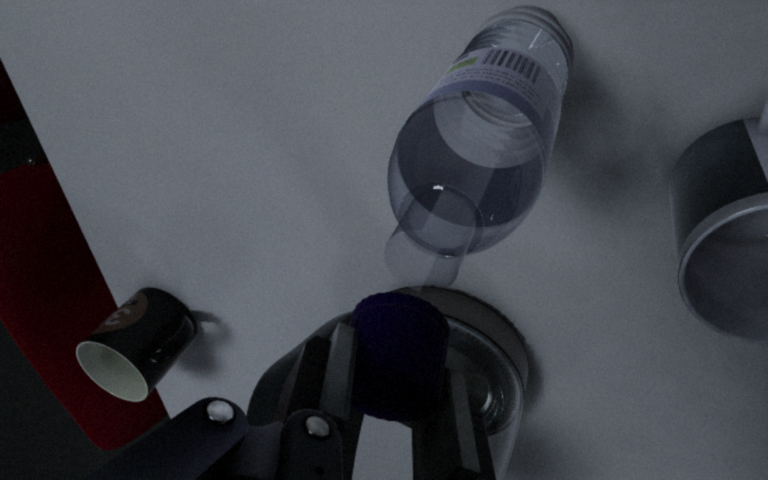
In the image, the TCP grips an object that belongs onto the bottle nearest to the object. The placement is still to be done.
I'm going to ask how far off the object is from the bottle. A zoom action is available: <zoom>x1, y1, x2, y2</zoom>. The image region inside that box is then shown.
<zoom>280, 130, 610, 460</zoom>
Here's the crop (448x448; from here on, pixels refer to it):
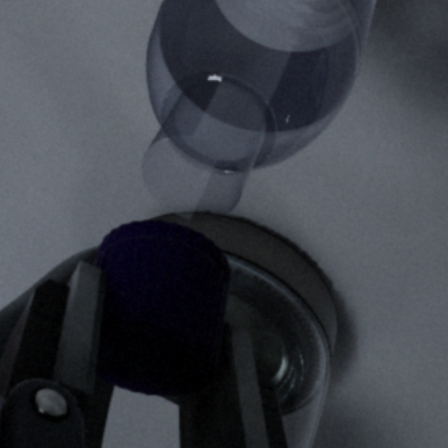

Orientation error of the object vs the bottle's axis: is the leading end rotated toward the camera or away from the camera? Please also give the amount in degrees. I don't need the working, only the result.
6° toward

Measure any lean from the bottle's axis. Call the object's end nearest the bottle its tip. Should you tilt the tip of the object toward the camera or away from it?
away
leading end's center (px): [164, 261]
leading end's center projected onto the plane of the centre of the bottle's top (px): [215, 153]
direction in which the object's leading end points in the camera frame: [0.20, -0.70, 0.69]
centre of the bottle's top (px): [216, 126]
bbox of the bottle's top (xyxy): [159, 74, 276, 175]

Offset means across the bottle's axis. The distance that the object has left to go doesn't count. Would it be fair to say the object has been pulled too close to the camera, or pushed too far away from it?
pushed

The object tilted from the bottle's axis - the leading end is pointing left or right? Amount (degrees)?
10° left

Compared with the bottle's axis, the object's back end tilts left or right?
right
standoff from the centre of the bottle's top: 43.1 mm
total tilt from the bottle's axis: 12°
